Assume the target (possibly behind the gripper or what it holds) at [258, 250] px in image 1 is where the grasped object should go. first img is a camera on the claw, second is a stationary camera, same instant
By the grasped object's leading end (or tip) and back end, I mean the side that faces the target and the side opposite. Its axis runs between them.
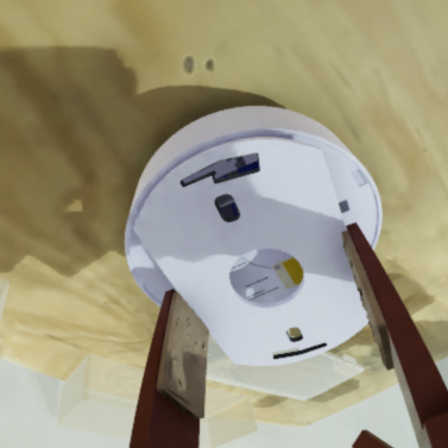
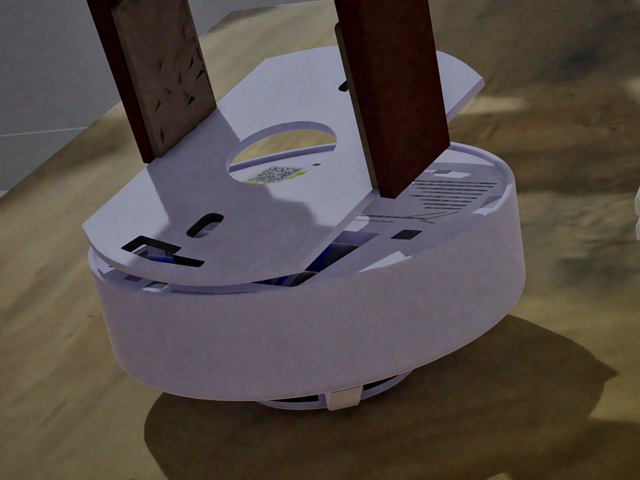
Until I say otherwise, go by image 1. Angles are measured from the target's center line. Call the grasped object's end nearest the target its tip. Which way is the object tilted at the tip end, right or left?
Right
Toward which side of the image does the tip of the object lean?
Right
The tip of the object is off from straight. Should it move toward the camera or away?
toward
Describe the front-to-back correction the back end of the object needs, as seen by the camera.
Leaning away from the camera
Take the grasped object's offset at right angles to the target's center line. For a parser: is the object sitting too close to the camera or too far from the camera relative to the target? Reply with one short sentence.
It is too close to the camera.
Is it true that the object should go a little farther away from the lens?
Yes
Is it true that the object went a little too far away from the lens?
No
